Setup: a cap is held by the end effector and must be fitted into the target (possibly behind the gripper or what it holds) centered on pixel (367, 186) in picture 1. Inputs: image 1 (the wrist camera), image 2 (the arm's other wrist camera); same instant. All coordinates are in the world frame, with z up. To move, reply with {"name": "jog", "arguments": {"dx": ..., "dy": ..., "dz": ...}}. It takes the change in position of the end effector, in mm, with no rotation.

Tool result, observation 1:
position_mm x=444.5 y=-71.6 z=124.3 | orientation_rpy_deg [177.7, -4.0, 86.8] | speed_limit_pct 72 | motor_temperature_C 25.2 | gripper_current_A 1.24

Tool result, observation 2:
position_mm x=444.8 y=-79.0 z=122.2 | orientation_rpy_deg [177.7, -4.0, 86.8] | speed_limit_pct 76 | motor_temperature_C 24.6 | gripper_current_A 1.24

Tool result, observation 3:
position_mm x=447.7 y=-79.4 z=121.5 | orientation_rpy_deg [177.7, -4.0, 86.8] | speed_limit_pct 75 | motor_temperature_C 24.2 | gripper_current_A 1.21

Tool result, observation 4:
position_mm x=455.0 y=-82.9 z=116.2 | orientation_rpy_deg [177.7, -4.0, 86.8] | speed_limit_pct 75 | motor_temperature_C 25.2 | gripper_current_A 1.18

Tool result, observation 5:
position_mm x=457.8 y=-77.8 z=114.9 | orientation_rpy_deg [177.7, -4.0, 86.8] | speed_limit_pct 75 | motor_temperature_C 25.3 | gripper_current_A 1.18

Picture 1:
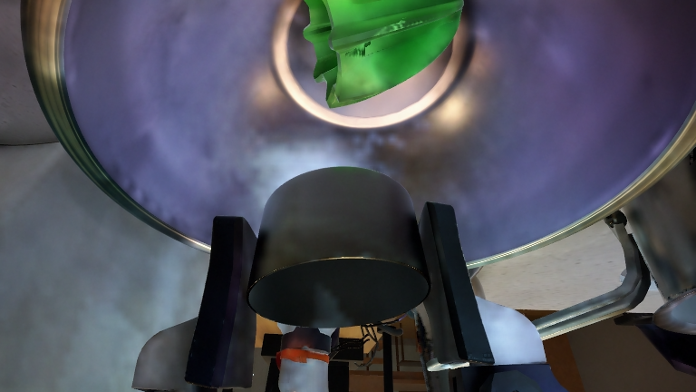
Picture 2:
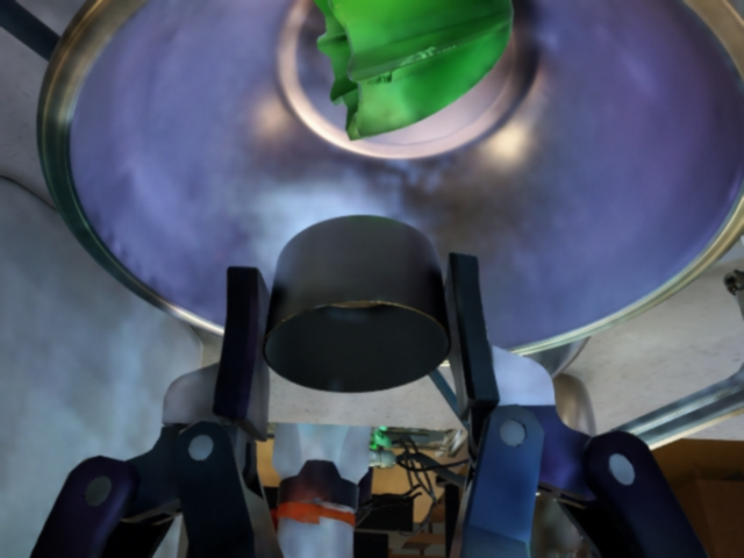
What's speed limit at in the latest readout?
75%
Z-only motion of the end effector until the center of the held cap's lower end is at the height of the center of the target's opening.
{"name": "jog", "arguments": {"dx": 0.0, "dy": 0.0, "dz": -21.8}}
